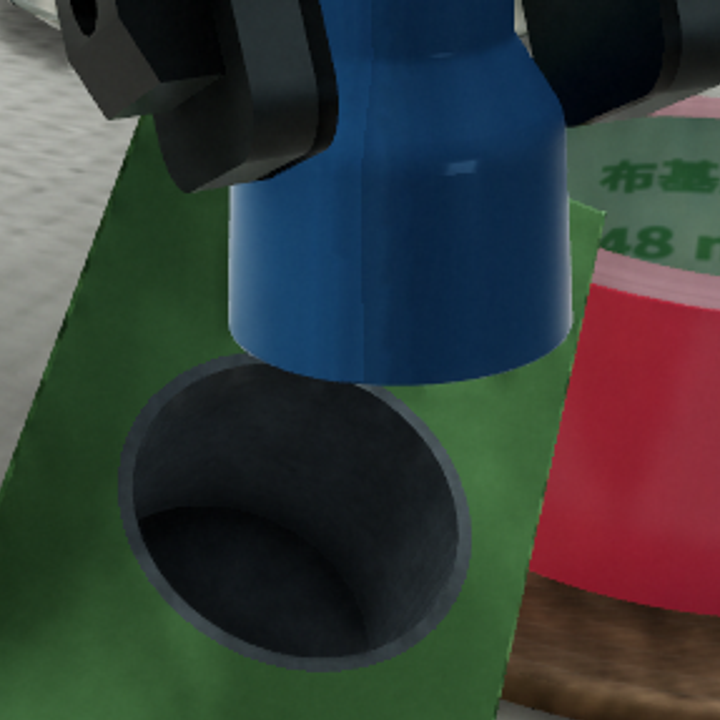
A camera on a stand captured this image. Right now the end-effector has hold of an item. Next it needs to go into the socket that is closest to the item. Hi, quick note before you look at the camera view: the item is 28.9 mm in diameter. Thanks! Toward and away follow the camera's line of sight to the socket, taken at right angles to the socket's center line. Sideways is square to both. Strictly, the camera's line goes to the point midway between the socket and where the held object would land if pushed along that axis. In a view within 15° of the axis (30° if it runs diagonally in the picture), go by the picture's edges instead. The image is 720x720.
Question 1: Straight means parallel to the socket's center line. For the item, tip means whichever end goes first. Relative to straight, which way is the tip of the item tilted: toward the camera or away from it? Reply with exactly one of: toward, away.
toward
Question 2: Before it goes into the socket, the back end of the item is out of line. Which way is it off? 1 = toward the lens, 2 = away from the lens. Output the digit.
2
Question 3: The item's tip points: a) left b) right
b
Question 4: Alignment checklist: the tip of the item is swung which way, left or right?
right
